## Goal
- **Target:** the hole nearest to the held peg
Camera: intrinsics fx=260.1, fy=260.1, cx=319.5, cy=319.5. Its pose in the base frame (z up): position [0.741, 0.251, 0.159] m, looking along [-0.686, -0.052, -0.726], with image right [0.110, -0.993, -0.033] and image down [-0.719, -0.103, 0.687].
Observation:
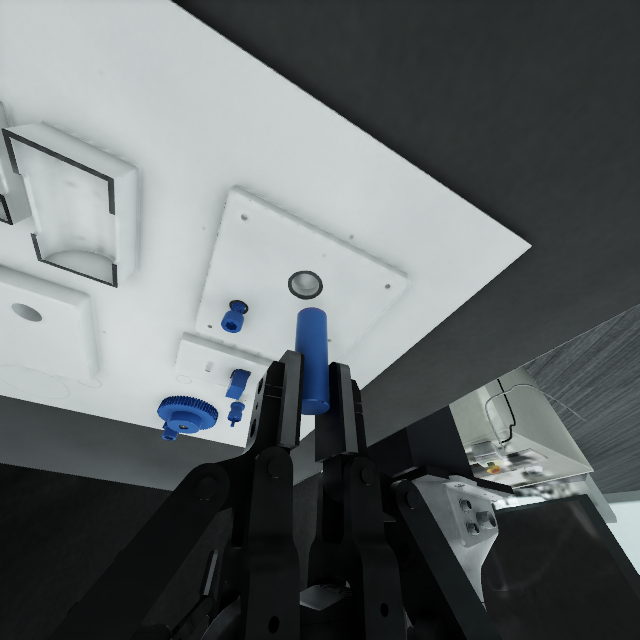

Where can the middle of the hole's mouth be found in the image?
(305,285)
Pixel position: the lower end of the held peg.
(312,316)
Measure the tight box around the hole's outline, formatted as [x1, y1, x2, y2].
[291, 273, 319, 296]
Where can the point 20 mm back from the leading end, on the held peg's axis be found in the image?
(311,348)
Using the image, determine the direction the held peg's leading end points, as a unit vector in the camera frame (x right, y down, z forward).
[0.00, -0.76, 0.65]
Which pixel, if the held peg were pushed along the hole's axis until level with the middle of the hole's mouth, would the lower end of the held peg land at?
(314,283)
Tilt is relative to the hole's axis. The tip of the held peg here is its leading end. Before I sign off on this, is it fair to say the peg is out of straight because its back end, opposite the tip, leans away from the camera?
Yes
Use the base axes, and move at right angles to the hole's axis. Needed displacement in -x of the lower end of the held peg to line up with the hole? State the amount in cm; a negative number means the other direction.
0.20
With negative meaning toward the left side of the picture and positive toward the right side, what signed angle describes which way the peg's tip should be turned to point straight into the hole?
+3°
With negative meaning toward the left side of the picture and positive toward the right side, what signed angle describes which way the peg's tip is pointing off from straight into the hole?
-3°
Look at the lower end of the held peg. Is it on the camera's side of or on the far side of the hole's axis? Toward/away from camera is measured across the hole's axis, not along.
Camera's side
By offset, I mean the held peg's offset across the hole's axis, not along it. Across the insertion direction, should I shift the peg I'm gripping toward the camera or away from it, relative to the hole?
I should shift it away from the camera.
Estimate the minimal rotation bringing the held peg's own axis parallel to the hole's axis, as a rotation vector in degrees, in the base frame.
[-3, 5, 0]
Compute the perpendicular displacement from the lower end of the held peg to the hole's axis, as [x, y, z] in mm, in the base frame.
[-2.0, 5.7, 0.0]
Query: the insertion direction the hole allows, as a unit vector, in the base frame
[0.00, 0.00, -1.00]
